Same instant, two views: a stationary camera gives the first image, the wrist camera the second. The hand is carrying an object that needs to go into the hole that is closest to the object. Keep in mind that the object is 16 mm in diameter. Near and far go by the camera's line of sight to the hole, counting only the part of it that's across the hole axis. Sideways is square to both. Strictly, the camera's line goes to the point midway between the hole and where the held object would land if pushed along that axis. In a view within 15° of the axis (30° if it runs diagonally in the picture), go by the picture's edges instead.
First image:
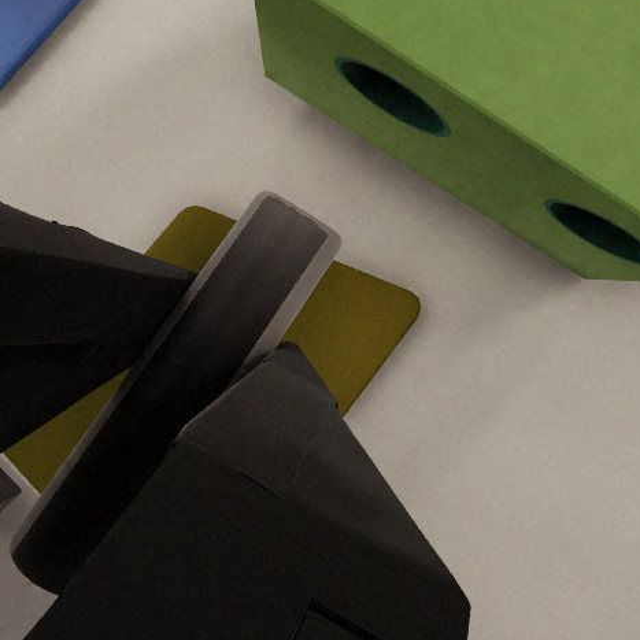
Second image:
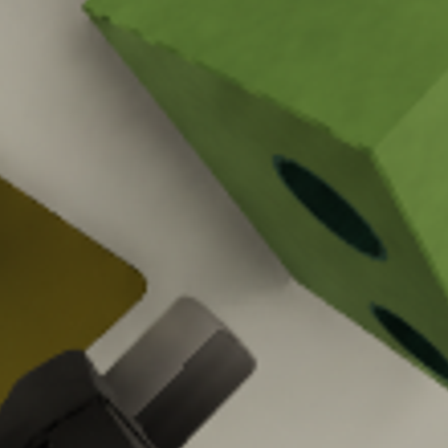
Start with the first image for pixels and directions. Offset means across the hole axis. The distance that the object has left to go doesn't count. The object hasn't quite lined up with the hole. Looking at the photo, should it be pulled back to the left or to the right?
It should be pulled back to the right.
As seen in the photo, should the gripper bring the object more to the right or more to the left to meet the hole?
It should bring it more to the right.
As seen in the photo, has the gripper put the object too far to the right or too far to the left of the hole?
It has put it too far to the left.
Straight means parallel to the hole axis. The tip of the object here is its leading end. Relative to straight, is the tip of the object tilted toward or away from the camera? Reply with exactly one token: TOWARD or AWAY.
TOWARD
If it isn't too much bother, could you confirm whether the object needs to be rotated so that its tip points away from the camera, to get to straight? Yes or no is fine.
Yes
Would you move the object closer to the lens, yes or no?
No
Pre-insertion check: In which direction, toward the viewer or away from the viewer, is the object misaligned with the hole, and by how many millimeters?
Toward the viewer, 1.5 mm
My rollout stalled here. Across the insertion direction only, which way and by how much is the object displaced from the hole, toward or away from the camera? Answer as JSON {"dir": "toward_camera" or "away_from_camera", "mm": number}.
{"dir": "toward_camera", "mm": 1.5}
